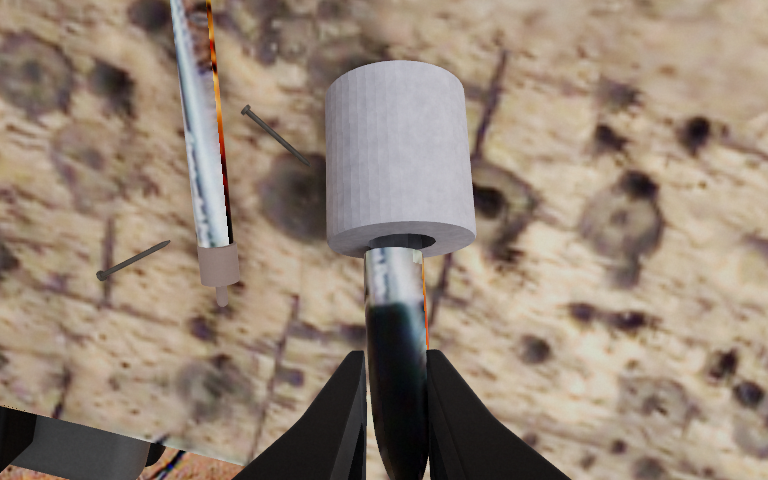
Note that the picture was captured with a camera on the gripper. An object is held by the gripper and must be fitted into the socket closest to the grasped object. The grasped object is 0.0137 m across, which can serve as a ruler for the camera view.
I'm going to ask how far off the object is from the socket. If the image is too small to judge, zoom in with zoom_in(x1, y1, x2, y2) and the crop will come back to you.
zoom_in(250, 130, 580, 460)
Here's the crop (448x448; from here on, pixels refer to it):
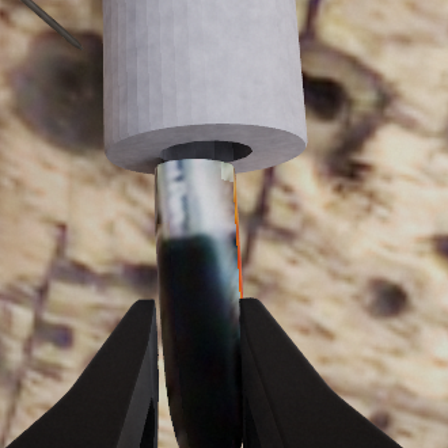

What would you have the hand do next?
Move the object 1.9 mm right and 4.8 mm to the near side. Then guide it straight in.
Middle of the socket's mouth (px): (205, 153)
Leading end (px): (194, 167)
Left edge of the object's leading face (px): (154, 168)
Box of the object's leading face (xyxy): [154, 157, 234, 176]
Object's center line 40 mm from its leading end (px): (204, 421)
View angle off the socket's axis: 75°
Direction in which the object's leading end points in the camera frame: [-0.03, -0.97, 0.25]
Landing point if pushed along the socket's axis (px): (194, 161)
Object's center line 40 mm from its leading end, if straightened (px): (205, 421)
